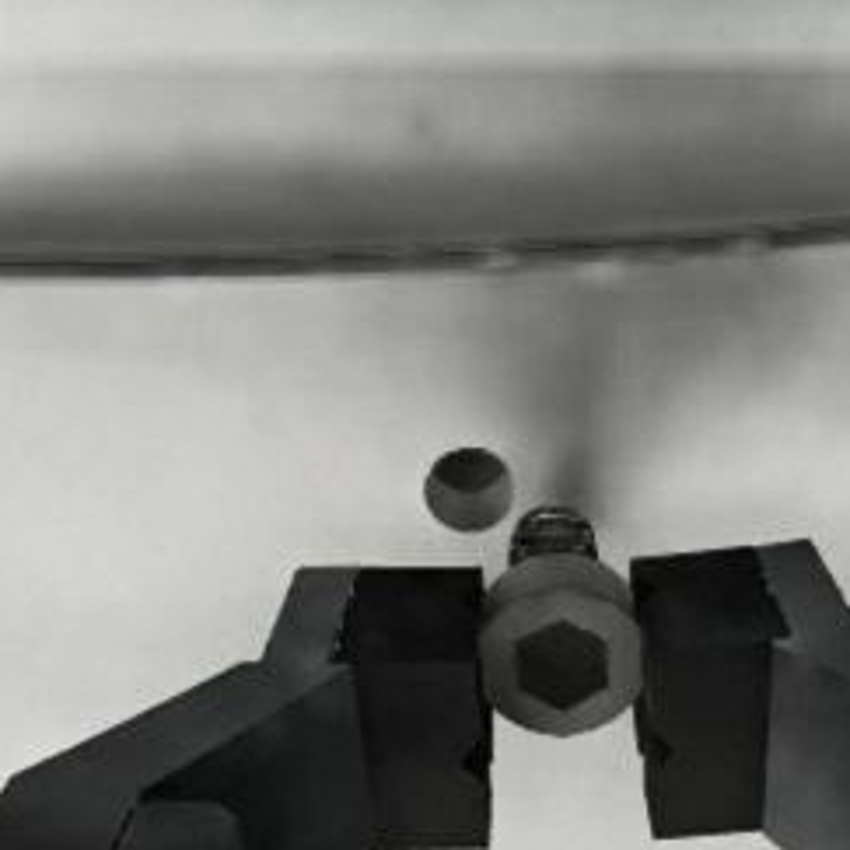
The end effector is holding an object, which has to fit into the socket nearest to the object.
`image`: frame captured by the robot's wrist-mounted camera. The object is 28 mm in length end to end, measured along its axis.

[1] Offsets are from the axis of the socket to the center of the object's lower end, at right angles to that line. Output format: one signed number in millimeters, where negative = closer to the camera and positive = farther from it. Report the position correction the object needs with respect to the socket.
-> -5.2
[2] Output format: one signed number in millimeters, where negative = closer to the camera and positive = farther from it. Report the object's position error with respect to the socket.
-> 5.2
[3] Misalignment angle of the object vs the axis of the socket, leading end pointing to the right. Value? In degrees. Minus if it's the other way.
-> 3
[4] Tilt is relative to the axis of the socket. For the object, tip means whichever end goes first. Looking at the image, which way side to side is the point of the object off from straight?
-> Right
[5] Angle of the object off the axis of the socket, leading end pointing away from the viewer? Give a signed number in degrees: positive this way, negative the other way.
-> 1
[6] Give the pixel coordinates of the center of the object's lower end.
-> x=552, y=542
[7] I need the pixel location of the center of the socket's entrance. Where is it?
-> x=470, y=490
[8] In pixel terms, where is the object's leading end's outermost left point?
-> x=509, y=547
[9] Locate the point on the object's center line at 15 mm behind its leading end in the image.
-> x=556, y=599
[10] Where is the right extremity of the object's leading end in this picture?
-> x=595, y=536
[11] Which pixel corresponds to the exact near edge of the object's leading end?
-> x=546, y=502
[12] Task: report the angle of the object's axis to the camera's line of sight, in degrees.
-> 20
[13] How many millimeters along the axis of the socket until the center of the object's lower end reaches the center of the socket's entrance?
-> 4.3 mm
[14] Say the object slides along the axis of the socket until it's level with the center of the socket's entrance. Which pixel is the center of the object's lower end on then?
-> x=548, y=528
